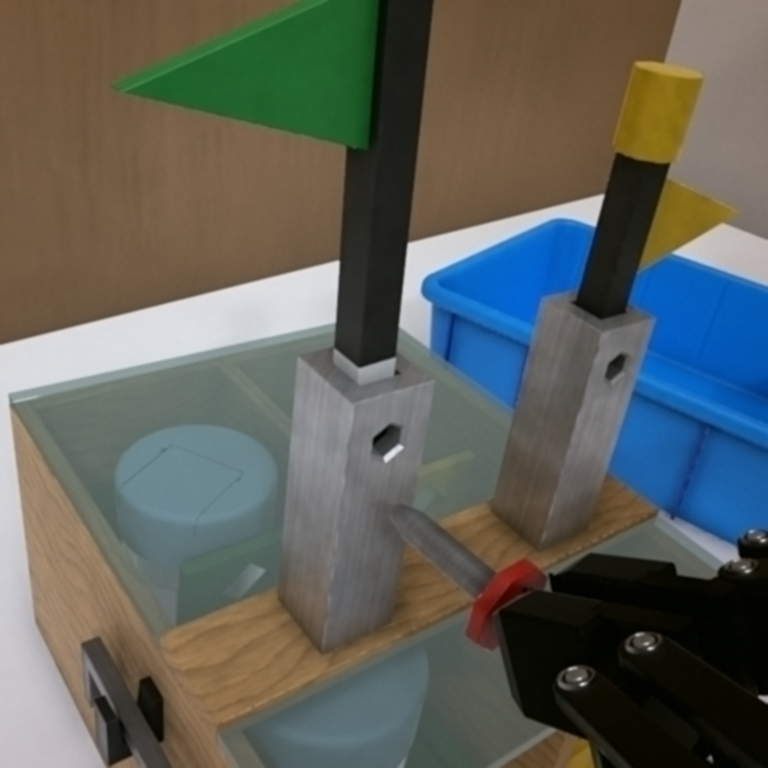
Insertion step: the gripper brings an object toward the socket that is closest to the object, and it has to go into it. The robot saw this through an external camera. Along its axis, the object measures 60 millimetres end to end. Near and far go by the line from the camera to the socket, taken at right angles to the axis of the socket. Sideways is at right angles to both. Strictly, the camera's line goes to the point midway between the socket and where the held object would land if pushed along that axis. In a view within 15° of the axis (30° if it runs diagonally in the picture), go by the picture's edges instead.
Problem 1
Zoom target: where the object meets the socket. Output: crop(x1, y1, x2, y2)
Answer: crop(300, 370, 560, 630)
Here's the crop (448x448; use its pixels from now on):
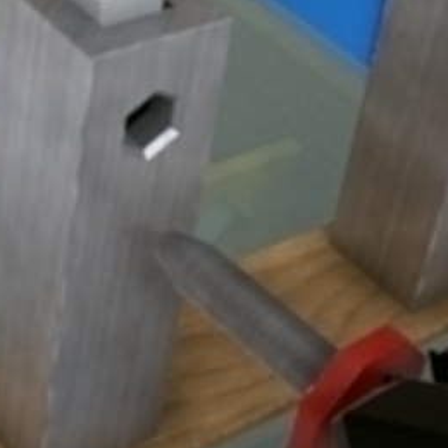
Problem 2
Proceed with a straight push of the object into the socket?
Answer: No. Swing the object's rear end 3 degrees toward the bottom of the picture and 3 degrees to the near side, pivoting on its leading end. Shift the object 9 mm toward the top of the picture and 1 mm to the far side. Then guide it straight in.
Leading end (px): [164, 241]
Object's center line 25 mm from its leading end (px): [331, 382]
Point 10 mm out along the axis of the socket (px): [205, 172]
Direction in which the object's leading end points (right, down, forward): [-0.65, -0.47, 0.60]
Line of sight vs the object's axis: 59 degrees
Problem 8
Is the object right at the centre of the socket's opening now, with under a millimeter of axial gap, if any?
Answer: No
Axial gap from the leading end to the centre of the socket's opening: 13 mm
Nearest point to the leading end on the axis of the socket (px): [221, 186]
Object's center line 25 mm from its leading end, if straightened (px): [317, 388]
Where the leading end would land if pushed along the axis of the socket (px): [97, 176]
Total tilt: 5 degrees
